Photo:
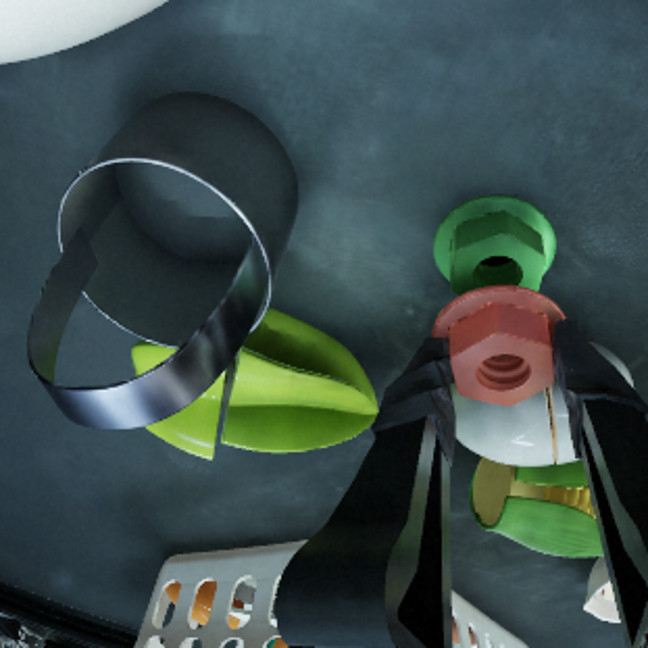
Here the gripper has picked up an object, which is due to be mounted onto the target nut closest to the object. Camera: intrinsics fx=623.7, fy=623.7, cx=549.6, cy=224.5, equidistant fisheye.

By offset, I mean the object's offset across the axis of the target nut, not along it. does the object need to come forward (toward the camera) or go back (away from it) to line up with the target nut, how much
forward, 8.0 mm

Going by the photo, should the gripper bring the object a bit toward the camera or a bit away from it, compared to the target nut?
A bit toward the camera, 8.0 mm.

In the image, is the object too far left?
Yes

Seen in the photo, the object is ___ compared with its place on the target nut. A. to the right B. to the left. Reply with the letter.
B

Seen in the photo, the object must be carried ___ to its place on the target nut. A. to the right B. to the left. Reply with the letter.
A
